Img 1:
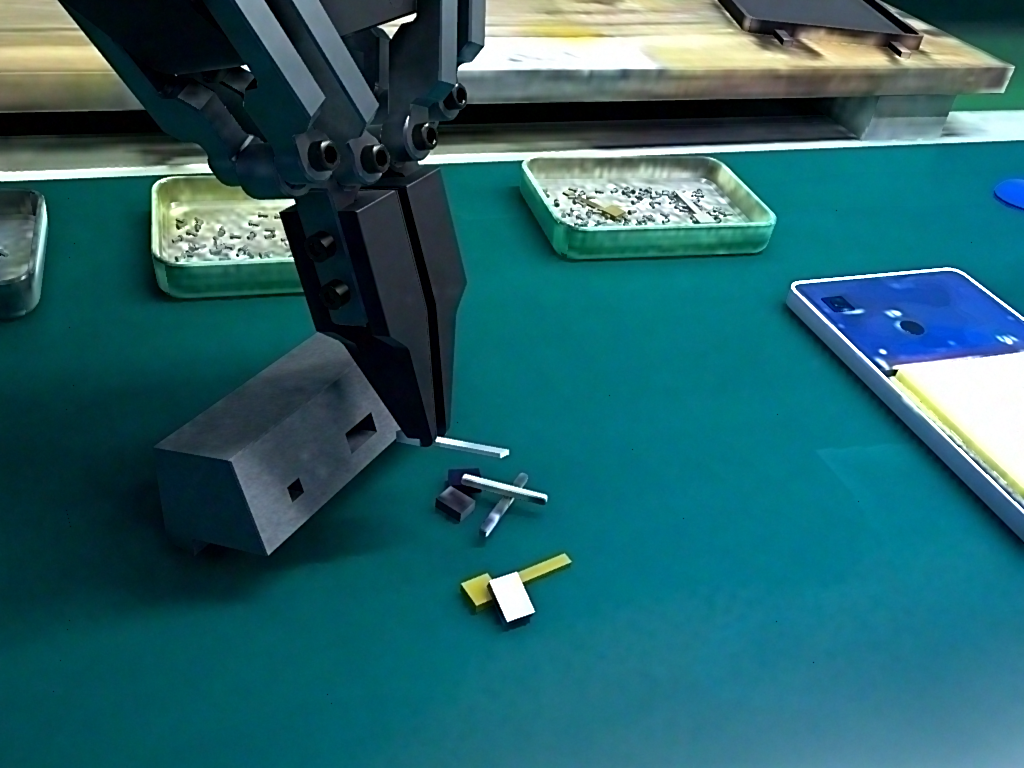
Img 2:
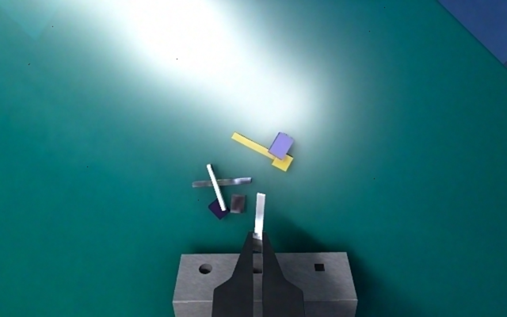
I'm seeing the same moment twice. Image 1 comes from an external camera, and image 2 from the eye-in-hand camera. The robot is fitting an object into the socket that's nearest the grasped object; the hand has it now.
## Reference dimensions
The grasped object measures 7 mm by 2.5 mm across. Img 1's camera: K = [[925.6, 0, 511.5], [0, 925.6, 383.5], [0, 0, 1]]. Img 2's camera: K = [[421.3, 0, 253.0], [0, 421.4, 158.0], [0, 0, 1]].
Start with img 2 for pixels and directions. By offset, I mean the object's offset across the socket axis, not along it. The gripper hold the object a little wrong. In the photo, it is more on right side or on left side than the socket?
Left side

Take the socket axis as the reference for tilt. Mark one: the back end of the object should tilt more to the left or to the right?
left

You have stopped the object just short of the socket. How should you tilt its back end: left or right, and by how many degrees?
Left, 4°

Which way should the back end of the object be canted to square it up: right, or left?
It should be canted left.

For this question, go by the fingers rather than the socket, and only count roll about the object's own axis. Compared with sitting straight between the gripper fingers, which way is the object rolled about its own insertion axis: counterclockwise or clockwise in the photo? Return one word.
clockwise

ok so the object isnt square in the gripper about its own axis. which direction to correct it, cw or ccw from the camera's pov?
ccw

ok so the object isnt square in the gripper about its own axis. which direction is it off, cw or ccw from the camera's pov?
cw

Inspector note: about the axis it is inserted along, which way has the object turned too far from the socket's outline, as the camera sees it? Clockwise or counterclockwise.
clockwise
